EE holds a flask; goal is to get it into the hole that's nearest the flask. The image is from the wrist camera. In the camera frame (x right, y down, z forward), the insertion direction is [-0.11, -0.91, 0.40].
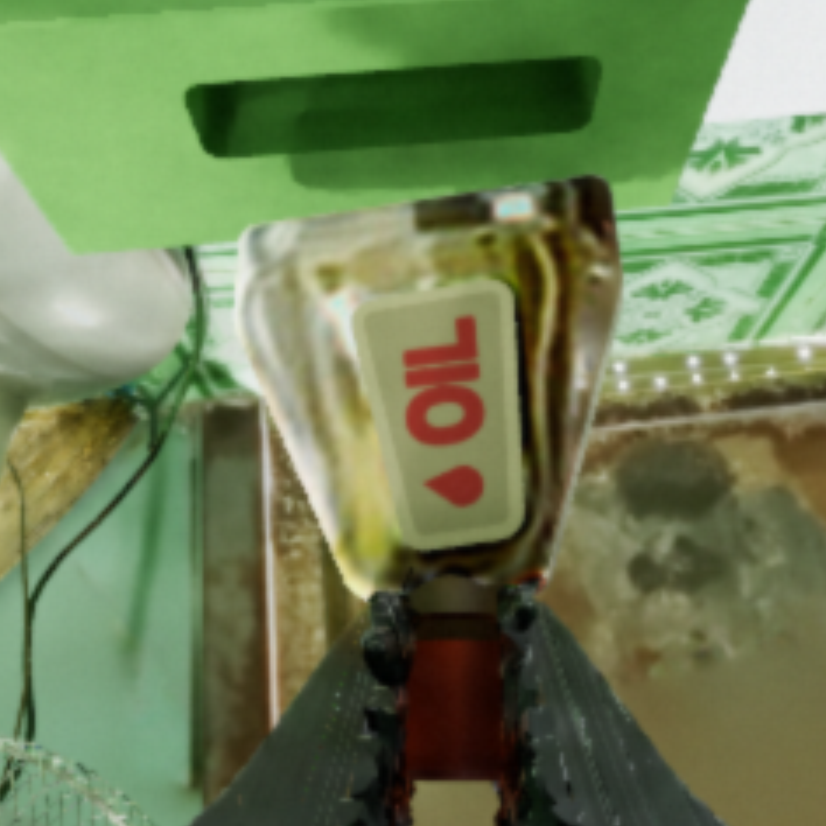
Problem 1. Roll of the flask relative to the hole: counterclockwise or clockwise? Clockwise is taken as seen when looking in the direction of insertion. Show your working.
Across its leading end, its midline runs from [250, 242] to [607, 189]
Matched to the hole, that would run from [243, 228] to [605, 204]
So it's rolled about 9° counterclockwise
Answer: Counterclockwise
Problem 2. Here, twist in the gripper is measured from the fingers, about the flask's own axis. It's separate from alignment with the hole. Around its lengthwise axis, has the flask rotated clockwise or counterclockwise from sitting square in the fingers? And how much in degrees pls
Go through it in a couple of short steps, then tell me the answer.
Across its leading end, its midline runs from [250, 242] to [607, 189]
Square in the fingers, that would run from [243, 228] to [605, 204]
So it's rolled about 9° counterclockwise
Answer: 9° counterclockwise
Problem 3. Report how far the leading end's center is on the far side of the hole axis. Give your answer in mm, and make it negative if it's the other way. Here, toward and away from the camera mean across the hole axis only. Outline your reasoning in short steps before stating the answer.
Leading end at [426, 216], hole at [397, 109]
Gap along the axis ≈ 11.2 mm
Pushed straight in, it lands at [418, 136]
Its miss has a component of 28.7 px away from the camera
Scale that way ≈ 5.09 px/mm
Offset = 28.7 / 5.09 = 5.6 mm
Answer: +5.6
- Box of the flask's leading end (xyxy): [235, 164, 607, 263]
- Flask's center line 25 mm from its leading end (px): [443, 419]
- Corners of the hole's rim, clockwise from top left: [177, 84], [606, 53], [589, 131], [206, 160]
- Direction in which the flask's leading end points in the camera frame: [-0.09, -0.91, 0.41]
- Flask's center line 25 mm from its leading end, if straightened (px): [447, 419]
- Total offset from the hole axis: 6.0 mm
